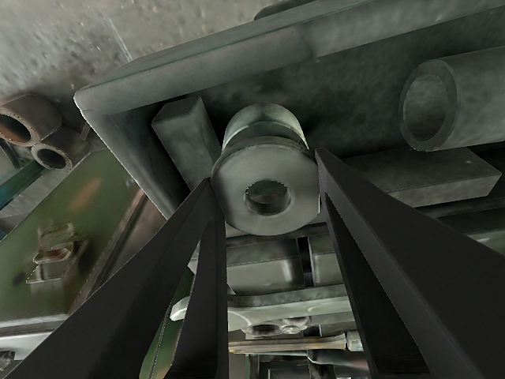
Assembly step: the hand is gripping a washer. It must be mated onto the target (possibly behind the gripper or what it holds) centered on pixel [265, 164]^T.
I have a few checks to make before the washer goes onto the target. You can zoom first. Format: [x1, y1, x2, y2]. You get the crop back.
[180, 90, 350, 260]
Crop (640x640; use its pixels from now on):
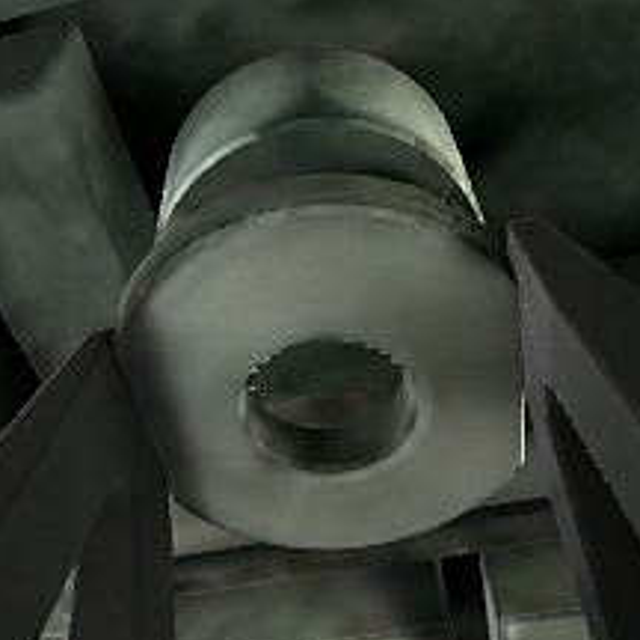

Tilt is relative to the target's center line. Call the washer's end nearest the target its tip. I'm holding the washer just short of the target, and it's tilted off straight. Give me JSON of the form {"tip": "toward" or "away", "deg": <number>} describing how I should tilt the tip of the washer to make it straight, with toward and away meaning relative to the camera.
{"tip": "toward", "deg": 3}

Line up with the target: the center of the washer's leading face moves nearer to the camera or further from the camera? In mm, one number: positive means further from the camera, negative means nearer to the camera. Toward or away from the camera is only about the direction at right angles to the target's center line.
-2.0

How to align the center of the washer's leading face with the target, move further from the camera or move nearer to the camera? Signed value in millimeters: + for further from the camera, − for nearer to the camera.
-2.0
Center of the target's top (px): (319, 280)
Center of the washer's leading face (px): (325, 367)
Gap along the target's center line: 13.5 mm
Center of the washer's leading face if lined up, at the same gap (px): (326, 353)
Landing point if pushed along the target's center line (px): (318, 293)
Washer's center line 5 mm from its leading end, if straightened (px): (327, 399)
